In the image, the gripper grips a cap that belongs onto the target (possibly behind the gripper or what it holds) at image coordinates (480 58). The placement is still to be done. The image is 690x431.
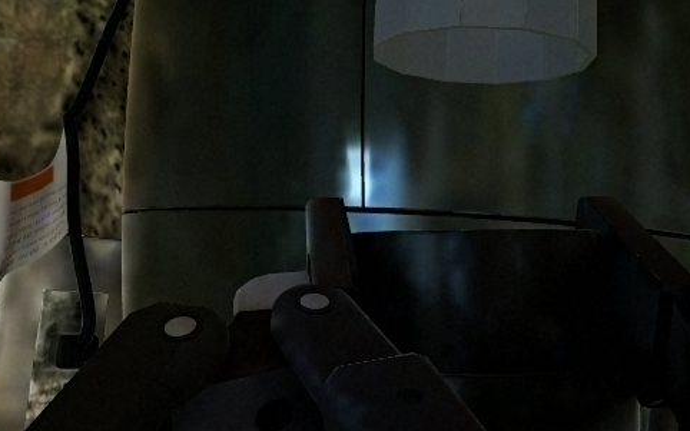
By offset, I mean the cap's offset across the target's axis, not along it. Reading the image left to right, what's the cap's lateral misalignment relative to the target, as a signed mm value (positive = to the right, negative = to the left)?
-1.3 mm
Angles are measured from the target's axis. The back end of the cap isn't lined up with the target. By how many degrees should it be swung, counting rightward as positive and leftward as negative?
-4.9°
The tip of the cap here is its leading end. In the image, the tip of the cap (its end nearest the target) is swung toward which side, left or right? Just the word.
left
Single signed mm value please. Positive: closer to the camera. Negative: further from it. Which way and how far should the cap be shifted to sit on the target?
4.2
